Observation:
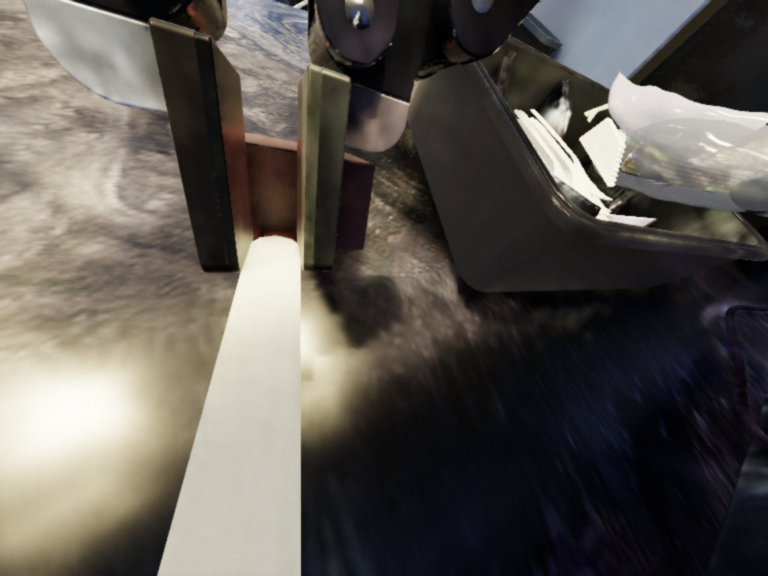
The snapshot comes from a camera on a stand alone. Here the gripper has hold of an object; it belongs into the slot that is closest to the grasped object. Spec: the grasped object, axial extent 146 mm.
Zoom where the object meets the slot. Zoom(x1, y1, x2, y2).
zoom(200, 200, 330, 330)
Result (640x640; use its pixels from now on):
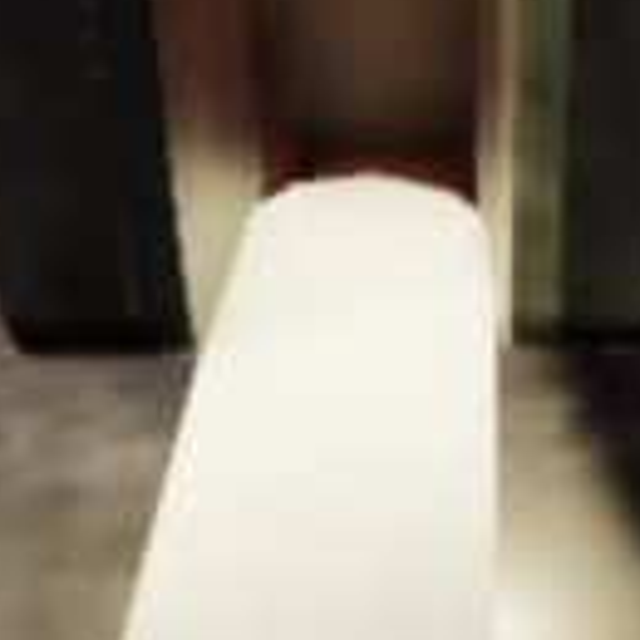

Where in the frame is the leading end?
[371, 186]

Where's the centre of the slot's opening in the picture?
[407, 170]

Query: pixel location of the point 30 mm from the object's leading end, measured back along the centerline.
[353, 466]

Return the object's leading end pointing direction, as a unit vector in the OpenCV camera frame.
[-0.34, -0.53, 0.78]

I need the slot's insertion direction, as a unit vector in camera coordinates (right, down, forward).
[-0.34, -0.54, 0.77]

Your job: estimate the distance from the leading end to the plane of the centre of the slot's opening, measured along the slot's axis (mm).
4.9 mm

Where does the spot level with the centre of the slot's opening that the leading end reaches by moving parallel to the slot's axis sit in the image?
[372, 157]

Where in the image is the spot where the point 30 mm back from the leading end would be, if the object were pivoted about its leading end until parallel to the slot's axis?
[357, 472]

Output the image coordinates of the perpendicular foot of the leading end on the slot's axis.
[408, 200]

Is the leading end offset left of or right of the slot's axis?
Left

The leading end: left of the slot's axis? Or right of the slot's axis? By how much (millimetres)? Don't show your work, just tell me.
Left, 2.0 mm

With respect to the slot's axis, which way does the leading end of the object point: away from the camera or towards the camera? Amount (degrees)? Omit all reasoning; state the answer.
Away, 1 degree

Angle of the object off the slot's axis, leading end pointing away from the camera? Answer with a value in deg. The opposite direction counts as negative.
1

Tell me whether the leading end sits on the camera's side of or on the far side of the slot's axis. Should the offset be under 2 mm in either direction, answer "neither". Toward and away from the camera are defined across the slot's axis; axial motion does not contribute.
neither

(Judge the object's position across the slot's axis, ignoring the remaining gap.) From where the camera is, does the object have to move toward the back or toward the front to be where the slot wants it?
back
